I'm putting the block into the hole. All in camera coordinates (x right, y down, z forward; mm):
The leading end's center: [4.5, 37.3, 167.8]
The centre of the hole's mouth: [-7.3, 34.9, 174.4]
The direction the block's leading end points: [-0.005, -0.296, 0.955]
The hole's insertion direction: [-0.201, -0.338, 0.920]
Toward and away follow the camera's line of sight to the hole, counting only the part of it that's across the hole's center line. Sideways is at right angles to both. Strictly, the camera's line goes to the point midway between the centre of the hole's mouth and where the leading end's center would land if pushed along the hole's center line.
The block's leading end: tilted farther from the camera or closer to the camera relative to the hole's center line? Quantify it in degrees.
Farther, 6.2°
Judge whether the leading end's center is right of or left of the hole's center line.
Right
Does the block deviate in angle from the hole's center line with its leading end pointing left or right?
Right
